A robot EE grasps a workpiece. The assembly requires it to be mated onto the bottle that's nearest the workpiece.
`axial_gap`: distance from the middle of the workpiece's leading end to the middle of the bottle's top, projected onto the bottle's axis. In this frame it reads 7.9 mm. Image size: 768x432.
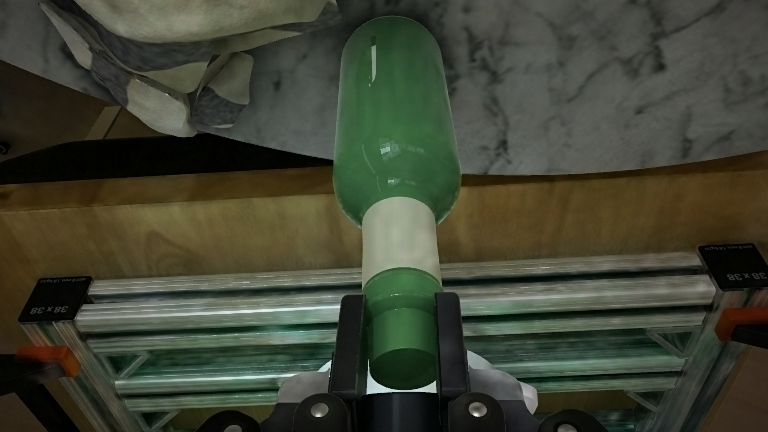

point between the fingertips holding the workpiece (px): [401, 318]
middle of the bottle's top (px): [405, 370]

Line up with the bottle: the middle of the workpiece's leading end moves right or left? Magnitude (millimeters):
2 mm right

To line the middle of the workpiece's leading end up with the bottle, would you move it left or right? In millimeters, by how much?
2 mm right
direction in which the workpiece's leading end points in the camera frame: [-0.02, -0.93, 0.36]
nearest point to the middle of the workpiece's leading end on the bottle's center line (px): [407, 395]
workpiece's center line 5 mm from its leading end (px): [401, 415]

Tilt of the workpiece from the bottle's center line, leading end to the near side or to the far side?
near side
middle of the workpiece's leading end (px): [401, 395]
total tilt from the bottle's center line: 27°
